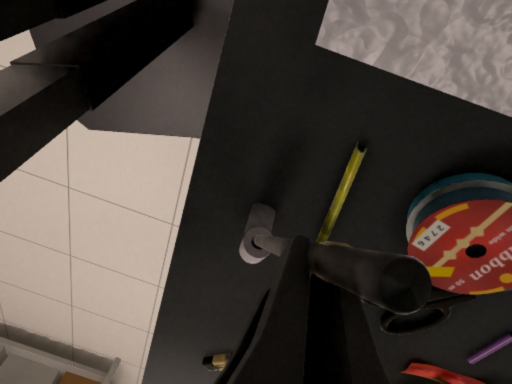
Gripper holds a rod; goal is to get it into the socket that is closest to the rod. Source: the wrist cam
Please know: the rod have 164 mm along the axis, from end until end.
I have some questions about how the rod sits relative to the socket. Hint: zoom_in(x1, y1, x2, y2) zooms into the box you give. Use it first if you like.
zoom_in(220, 200, 320, 300)
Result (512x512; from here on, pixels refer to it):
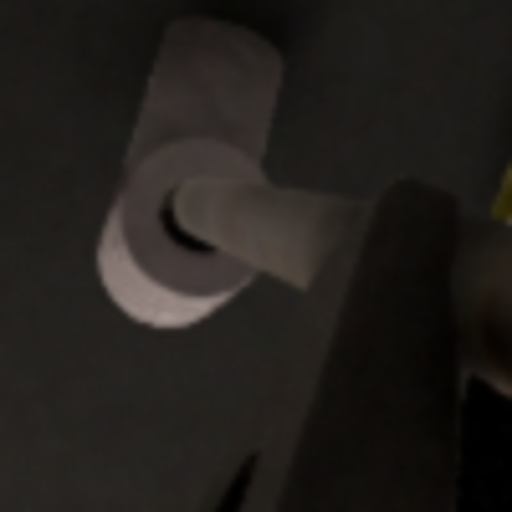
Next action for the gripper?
Tilt the rod's back end 10° toward the top of the picture, pivoting on its leading end. Then guide it straight in.
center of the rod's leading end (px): [205, 208]
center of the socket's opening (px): [199, 216]
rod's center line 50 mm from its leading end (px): [278, 230]
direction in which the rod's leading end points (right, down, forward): [-0.11, 0.09, 0.99]
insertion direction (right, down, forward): [-0.10, 0.26, 0.96]
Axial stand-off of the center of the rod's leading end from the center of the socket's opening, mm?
Hard to tell from nearly end-on: about 3 to 27 mm. A side view would settle it.
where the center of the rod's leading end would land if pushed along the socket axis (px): [195, 221]
